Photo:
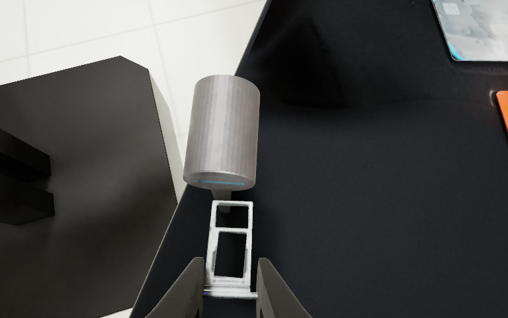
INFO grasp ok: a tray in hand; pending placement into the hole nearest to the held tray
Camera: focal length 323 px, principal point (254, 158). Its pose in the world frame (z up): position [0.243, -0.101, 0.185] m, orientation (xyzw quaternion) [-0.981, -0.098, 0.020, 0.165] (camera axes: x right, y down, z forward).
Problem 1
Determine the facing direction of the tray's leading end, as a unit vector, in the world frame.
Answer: [-0.18, 0.98, -0.13]
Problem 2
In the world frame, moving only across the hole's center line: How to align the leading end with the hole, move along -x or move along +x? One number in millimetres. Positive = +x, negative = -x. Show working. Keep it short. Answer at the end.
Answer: Move right ≈ -5.5 mm, along [0.98, 0.14, -0.11]
Move farther from the camera ≈ -1.0 mm, along [-0.11, -0.02, -0.99]
x: -5.5 × 0.98 + -1.0 × -0.11 = -5.3 mm
So: -5.3
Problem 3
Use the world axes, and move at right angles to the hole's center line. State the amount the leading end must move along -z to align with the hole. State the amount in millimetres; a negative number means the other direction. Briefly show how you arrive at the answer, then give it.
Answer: Move right ≈ -5.5 mm, along [0.98, 0.14, -0.11]
Move farther from the camera ≈ -1.0 mm, along [-0.11, -0.02, -0.99]
z: -5.5 × -0.11 + -1.0 × -0.99 = 1.6 mm
So: -1.6
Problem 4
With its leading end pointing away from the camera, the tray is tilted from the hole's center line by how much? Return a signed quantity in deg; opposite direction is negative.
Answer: 8
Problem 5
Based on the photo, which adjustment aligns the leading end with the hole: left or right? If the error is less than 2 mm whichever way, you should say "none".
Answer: left
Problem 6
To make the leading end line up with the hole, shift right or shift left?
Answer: left
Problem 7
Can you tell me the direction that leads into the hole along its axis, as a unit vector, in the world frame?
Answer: [-0.15, 0.99, 0.00]
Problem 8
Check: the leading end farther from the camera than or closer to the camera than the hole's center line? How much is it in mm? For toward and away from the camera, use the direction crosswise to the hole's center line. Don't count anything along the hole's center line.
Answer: farther, 1.0 mm
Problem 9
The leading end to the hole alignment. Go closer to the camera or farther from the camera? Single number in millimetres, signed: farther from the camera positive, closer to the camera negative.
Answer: -1.0
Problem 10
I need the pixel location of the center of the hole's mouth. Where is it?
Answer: (219, 182)
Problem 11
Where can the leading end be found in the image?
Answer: (232, 201)
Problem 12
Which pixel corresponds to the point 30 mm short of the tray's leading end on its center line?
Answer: (227, 289)
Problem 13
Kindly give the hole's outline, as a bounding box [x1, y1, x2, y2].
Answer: [197, 180, 240, 184]
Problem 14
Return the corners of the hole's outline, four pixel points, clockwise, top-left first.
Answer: (197, 180), (240, 183), (240, 184), (197, 181)
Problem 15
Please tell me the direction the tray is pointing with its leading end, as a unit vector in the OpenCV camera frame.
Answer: [0.02, -0.89, 0.45]
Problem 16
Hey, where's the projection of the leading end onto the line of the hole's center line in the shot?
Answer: (217, 199)
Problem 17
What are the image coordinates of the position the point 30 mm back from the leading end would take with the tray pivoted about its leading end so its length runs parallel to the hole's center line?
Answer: (226, 289)
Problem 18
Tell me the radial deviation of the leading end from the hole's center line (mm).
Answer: 5.6 mm
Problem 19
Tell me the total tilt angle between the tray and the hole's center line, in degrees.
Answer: 8°
